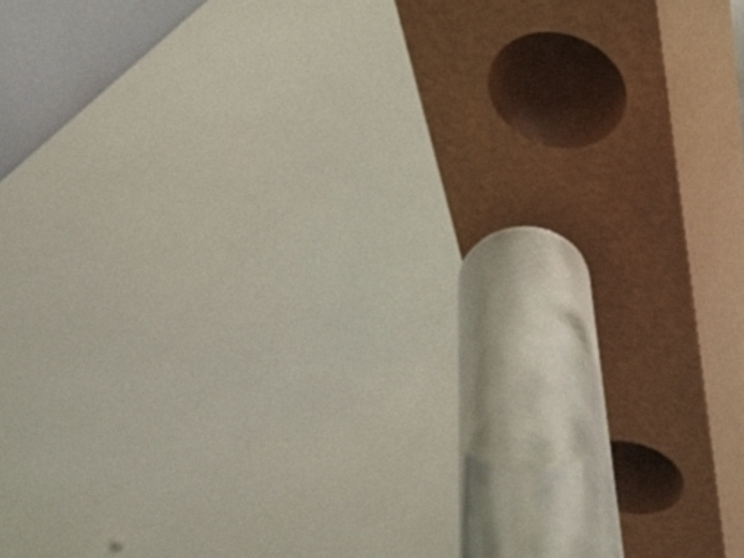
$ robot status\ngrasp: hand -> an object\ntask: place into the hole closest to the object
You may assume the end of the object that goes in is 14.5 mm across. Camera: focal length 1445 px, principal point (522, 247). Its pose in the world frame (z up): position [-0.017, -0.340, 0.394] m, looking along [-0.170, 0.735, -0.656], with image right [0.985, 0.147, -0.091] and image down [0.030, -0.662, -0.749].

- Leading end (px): (522, 269)
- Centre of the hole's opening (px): (556, 91)
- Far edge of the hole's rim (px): (539, 144)
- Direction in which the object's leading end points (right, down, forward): [-0.04, -0.60, 0.80]
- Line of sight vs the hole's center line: 38°
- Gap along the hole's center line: 21 mm
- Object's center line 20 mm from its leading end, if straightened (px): (480, 401)
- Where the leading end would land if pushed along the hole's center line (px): (560, 153)

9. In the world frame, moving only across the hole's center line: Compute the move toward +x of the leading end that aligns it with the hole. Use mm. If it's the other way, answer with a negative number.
0

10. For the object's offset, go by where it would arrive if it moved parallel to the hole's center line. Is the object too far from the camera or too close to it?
Too far from the camera, by 9 mm.

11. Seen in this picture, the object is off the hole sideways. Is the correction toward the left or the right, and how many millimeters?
Toward the left, 3 mm

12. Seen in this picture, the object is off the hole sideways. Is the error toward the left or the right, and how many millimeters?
Toward the right, 3 mm

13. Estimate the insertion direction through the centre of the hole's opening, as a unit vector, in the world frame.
[0.07, 1.00, 0.00]

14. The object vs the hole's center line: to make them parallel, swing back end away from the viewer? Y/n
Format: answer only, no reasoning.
Yes

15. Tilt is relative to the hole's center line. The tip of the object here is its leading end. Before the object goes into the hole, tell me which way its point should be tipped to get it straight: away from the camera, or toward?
Toward

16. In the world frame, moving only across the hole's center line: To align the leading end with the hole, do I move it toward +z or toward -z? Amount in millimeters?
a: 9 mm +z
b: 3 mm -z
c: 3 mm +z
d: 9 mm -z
a

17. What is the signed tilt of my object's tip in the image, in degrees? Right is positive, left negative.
-13°

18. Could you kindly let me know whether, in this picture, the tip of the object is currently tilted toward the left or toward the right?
The tip is tilted toward the left.
